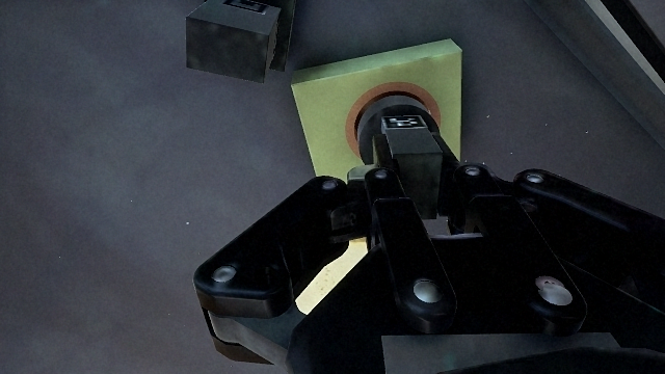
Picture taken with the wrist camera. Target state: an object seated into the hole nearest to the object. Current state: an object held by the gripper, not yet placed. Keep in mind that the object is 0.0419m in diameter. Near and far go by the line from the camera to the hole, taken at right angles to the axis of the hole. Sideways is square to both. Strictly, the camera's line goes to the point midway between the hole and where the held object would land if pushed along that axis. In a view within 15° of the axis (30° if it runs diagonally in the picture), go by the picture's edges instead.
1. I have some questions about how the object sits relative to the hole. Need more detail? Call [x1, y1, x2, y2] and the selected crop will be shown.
[300, 40, 540, 280]
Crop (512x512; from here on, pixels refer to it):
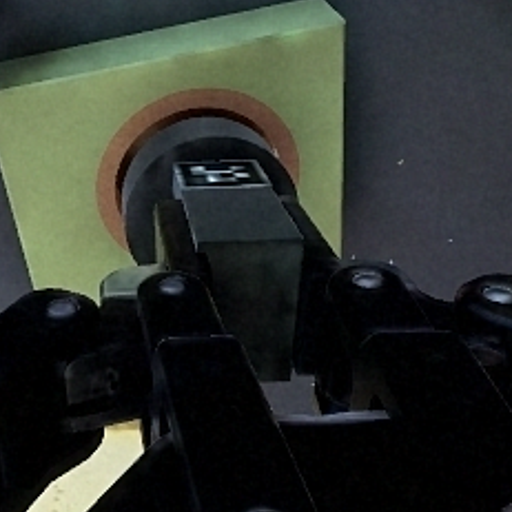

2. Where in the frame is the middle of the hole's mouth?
(197, 186)

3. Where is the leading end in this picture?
(202, 196)

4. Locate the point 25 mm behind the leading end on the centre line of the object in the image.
(215, 231)

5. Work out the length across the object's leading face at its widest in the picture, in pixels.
163

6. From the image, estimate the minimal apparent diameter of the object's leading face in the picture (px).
150

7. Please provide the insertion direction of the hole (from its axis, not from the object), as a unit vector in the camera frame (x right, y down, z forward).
[-0.02, -0.60, 0.80]

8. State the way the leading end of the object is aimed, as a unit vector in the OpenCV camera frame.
[0.03, -0.46, 0.89]

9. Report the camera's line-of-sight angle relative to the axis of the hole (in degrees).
30

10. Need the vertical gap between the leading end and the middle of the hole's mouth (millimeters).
6.4

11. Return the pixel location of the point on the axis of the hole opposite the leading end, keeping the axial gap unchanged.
(201, 198)

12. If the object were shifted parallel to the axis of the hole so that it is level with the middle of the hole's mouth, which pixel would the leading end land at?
(198, 185)

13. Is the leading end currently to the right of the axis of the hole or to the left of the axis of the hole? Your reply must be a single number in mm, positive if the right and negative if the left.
0.3

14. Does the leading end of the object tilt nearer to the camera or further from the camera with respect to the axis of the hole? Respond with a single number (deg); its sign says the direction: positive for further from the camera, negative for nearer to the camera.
10

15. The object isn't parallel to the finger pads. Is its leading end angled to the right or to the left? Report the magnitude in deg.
1 deg right
